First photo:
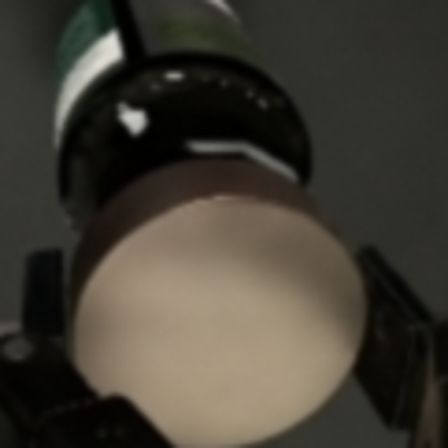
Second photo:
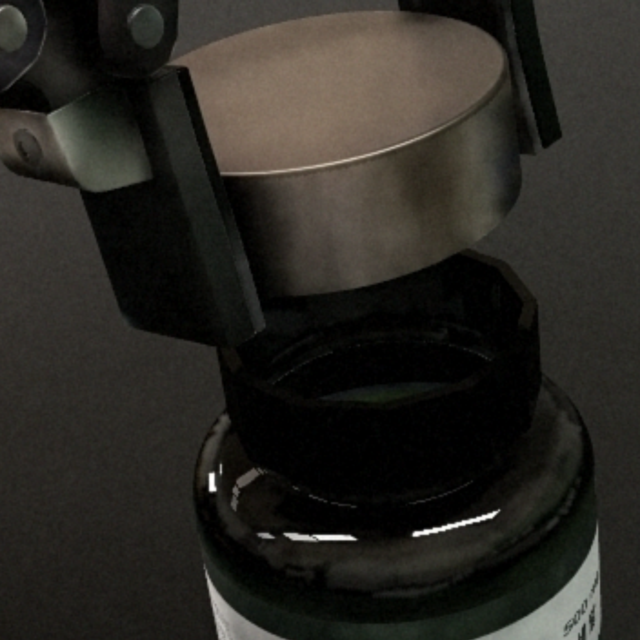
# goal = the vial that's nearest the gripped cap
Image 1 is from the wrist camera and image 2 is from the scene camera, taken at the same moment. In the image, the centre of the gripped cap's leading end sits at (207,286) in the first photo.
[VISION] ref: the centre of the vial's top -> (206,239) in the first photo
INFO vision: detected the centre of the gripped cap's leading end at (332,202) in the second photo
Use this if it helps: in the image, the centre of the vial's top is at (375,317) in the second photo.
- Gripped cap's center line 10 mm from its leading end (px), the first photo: (215,313)
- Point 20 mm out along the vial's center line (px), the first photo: (223,294)
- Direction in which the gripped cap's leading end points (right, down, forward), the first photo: [-0.03, -0.50, 0.86]
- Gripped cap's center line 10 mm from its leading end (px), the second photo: (320,138)
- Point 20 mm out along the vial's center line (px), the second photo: (362,199)
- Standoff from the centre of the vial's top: 20 mm
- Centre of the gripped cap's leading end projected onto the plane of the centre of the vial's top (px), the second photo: (348,323)
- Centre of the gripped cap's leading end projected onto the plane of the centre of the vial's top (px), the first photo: (191,230)

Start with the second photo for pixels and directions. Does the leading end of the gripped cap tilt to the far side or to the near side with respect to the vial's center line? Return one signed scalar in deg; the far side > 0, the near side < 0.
-3

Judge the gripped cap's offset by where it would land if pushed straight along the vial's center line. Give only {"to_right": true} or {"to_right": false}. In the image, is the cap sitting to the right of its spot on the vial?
{"to_right": false}

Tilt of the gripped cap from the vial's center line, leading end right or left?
Right

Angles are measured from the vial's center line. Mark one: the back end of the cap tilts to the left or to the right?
left

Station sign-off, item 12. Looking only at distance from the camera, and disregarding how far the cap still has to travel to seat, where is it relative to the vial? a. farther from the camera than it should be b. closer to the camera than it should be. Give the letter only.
b

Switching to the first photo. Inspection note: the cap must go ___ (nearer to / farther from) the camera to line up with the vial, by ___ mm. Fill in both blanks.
Farther from, 3 mm

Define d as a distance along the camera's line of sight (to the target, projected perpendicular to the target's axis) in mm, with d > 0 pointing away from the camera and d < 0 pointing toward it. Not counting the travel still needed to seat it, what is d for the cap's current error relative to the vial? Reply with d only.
-3

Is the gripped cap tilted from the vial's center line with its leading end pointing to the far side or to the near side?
Far side

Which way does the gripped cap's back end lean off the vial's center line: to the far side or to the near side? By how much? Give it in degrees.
5 degrees to the near side
